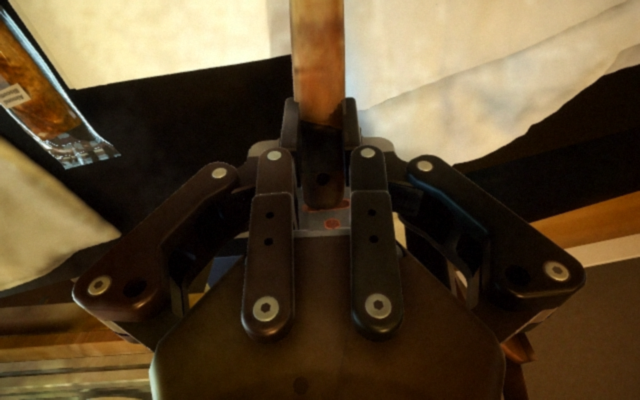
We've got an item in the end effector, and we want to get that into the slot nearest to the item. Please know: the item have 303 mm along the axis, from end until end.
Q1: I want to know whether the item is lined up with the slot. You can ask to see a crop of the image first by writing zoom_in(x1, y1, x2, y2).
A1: zoom_in(240, 20, 440, 220)
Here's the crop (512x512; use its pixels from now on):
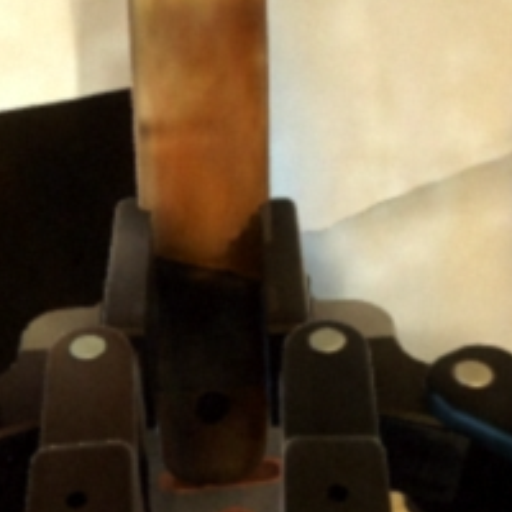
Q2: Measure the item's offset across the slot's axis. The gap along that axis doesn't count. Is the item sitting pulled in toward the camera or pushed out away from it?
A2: Pulled in toward the camera, 2 mm.
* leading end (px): [214, 475]
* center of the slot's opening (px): [225, 473]
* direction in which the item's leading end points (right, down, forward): [0.04, 0.78, 0.62]
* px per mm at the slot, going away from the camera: 2.9
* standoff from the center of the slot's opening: 1 mm
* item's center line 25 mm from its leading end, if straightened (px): [210, 381]
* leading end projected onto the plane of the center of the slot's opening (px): [214, 480]
